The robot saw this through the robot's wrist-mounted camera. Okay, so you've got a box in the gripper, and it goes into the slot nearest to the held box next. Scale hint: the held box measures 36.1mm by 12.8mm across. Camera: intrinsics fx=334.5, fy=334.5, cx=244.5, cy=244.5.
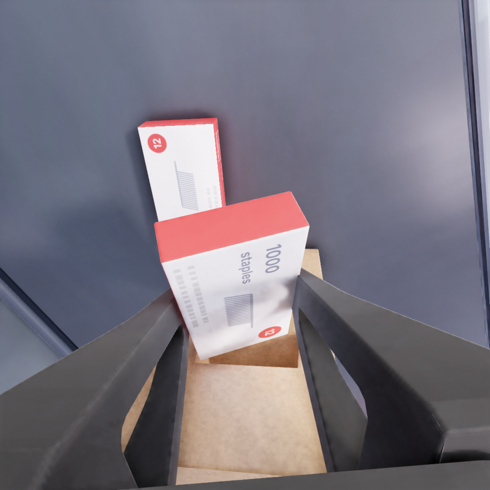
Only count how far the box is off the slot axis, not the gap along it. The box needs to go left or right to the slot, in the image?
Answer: Right

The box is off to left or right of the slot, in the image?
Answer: Left

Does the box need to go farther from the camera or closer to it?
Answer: Closer to the camera, by 1.2 mm.

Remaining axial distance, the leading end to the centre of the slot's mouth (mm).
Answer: 7.5 mm

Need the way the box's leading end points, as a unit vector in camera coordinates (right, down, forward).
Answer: [0.02, 0.60, 0.80]

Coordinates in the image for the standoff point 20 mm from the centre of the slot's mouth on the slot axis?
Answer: [246, 310]

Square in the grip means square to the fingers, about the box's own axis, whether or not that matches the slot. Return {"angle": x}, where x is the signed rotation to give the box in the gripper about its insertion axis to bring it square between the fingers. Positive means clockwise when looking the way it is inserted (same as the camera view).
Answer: {"angle": 12.9}

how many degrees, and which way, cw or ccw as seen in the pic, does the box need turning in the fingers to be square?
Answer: 12.9° cw

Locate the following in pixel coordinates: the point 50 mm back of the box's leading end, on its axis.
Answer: [234, 263]

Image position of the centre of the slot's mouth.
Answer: [248, 346]

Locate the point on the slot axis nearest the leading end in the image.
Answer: [248, 333]

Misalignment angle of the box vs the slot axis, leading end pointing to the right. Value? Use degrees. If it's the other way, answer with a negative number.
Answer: -0.3

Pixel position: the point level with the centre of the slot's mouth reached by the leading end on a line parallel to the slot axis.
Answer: [241, 345]

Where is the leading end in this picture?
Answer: [240, 332]

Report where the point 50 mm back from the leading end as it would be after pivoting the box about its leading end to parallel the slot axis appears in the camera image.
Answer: [231, 222]

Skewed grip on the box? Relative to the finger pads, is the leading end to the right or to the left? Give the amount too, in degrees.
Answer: left, 0.5°

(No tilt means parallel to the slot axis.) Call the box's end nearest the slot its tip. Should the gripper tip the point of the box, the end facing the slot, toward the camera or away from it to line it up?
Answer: Toward the camera

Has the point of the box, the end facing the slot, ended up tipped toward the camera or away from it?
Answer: Away from it

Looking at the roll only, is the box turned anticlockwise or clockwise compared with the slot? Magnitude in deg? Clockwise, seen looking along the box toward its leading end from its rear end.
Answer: anticlockwise, 21.7°

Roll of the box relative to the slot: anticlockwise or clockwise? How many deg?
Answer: anticlockwise, 21.7°

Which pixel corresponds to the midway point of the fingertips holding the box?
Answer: [238, 289]
